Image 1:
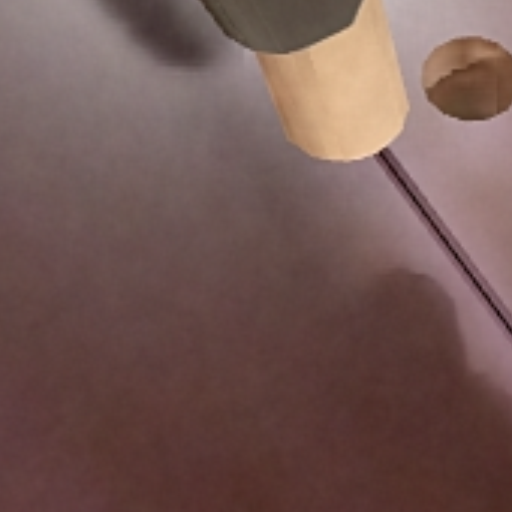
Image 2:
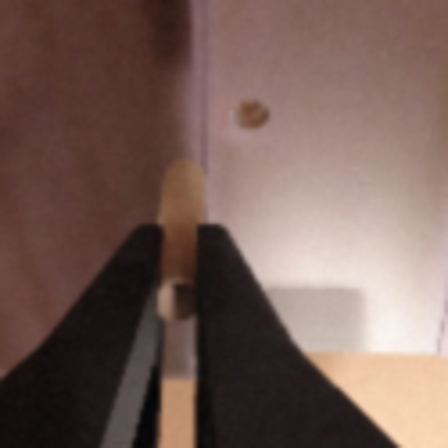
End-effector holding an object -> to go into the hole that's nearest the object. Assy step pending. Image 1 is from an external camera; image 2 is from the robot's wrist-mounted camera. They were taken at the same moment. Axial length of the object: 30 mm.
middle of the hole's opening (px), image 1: [471, 78]
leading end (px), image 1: [348, 121]
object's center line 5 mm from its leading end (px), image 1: [327, 54]
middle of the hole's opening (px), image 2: [249, 114]
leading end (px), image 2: [185, 175]
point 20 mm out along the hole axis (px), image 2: [250, 212]
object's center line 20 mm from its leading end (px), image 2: [180, 252]
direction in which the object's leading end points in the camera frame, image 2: [-0.02, -0.28, 0.96]
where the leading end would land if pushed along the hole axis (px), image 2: [188, 131]
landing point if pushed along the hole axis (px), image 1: [361, 197]

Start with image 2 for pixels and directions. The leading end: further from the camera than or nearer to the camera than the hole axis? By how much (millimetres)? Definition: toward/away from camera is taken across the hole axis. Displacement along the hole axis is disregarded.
further, 3.3 mm

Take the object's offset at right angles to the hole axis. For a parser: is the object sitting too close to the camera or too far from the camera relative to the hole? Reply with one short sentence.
It is too far from the camera.

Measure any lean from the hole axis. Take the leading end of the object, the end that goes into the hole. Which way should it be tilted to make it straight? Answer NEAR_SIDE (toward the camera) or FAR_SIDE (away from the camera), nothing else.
NEAR_SIDE

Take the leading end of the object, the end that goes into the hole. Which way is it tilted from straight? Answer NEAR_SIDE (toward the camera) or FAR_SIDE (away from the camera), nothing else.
FAR_SIDE

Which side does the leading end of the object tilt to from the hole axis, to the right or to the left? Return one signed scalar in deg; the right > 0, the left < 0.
-1

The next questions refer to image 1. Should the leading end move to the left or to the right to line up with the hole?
right

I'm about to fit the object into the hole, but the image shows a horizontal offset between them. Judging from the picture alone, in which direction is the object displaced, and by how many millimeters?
Left, 6.1 mm.

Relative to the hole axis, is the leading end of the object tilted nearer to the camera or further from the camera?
nearer
